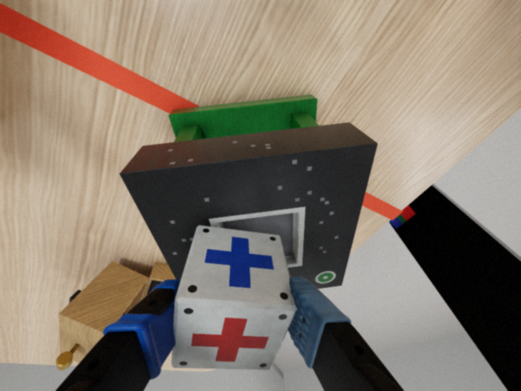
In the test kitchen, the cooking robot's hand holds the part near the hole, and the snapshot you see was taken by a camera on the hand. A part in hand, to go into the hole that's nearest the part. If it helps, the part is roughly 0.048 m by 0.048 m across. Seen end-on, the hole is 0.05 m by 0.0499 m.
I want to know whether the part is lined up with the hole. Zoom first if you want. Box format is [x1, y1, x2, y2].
[130, 121, 400, 391]
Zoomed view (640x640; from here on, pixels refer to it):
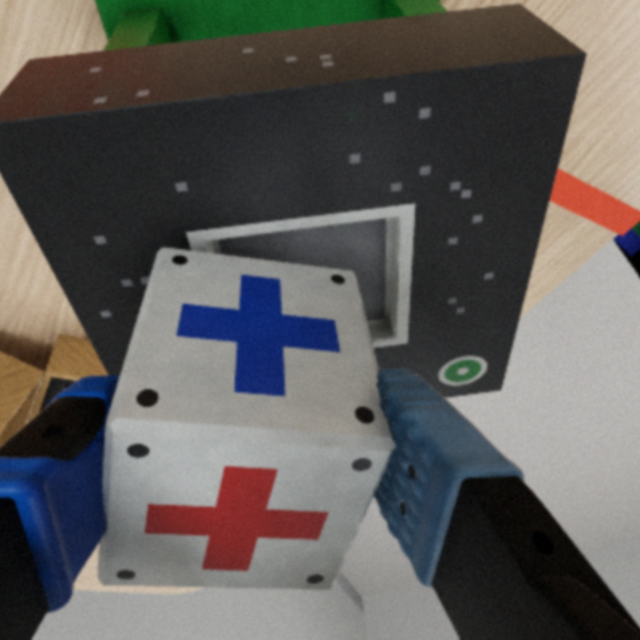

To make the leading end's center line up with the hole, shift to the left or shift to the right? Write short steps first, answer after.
Leading end at [245, 329], hole at [310, 294]
Gap along the axis ≈ 11.5 mm
Pushed straight in, it lands at [245, 295]
Its miss has a component of 64.8 px to the left
Scale that way ≈ 3.56 px/mm
Offset = 64.8 / 3.56 = 18.2 mm
So: right

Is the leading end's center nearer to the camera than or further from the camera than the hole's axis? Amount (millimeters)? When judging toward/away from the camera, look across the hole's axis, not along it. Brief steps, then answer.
Leading end at [245, 329], hole at [310, 294]
Gap along the axis ≈ 11.5 mm
Pushed straight in, it lands at [245, 295]
Its miss has a component of 4.7 px nearer to the camera
Scale that way ≈ 2.39 px/mm
Offset = 4.7 / 2.39 = 2.0 mm
So: nearer, 2.0 mm

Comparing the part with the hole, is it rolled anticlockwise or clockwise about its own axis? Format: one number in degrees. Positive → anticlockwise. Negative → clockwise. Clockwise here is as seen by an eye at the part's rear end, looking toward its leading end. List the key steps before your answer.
Across its leading end, its midline runs from [151, 319] to [334, 338]
Matched to the hole, that would run from [153, 340] to [336, 318]
So it's rolled about 17° clockwise
So: -17

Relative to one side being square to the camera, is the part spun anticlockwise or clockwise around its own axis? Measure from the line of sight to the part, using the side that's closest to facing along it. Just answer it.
clockwise

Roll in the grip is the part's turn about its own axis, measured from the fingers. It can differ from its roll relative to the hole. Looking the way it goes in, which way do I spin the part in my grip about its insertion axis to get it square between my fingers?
Counterclockwise

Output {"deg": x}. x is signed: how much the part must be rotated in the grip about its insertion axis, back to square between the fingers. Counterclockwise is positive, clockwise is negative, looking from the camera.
{"deg": 9}

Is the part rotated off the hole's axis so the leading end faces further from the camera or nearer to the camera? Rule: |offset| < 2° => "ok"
further

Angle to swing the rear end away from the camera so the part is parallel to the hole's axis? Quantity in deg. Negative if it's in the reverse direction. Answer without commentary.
8
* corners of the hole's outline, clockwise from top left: [205, 241], [399, 217], [395, 337], [237, 358]
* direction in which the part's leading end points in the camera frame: [-0.08, -0.47, 0.88]
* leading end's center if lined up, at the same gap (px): [314, 327]
